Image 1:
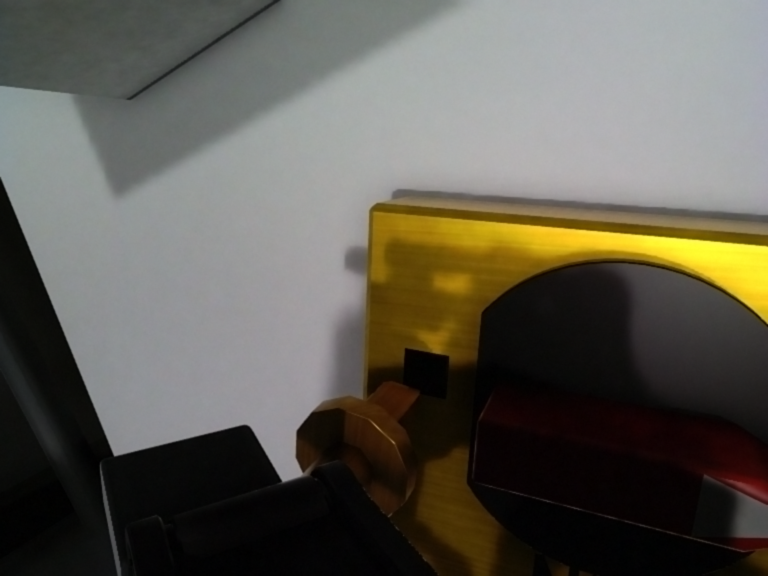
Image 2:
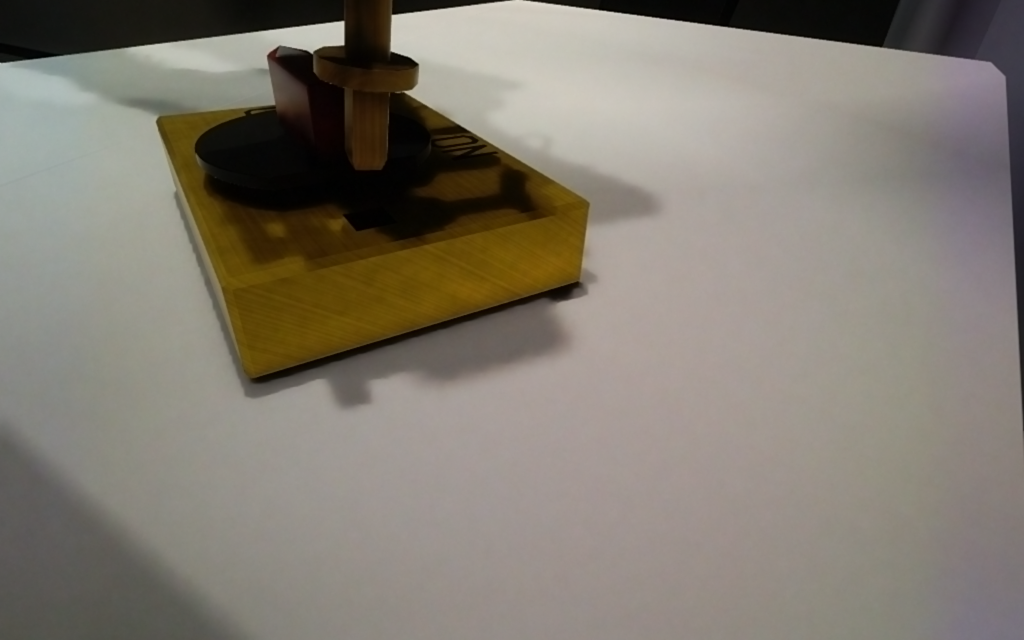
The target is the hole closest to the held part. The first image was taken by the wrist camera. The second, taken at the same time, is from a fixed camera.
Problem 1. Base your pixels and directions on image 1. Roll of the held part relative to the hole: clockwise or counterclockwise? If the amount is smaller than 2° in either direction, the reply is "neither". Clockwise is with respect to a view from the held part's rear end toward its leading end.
clockwise
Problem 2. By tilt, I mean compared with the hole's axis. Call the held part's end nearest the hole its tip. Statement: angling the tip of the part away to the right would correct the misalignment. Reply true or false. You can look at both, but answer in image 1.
false
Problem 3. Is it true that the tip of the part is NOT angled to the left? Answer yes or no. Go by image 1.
yes
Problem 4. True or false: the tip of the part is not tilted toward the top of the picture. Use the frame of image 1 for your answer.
False
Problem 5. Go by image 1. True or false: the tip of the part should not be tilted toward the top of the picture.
True
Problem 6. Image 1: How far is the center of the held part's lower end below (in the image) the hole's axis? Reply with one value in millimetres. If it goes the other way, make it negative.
0
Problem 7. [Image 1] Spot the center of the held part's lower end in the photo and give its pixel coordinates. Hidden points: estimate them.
[404, 398]
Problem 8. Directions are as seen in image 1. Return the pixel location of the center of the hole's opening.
[425, 373]
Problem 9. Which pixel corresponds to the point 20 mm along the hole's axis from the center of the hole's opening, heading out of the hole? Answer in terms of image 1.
[397, 405]
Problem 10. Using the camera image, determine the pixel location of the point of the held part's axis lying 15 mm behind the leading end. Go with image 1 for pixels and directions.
[376, 432]
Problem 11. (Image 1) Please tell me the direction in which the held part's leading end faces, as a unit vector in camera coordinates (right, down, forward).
[0.42, -0.31, 0.85]
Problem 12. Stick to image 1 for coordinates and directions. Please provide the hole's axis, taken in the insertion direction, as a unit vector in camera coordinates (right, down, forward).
[0.38, -0.22, 0.90]
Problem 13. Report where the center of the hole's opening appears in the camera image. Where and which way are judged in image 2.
[369, 218]
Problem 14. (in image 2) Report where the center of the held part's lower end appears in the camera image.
[365, 165]
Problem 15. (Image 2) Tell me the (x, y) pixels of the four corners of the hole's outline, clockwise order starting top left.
[345, 215], [380, 208], [395, 222], [358, 230]
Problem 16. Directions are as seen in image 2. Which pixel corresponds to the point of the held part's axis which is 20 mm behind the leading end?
[366, 87]
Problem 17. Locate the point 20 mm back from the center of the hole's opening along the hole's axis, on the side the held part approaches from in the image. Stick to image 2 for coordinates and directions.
[362, 148]
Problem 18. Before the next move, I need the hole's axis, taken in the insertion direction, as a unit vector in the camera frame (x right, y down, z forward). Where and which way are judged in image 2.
[-0.04, 0.82, 0.57]
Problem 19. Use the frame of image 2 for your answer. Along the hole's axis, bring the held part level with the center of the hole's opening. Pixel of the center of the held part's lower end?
[371, 218]
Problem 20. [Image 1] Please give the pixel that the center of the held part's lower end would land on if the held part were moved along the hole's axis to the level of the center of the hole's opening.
[424, 374]
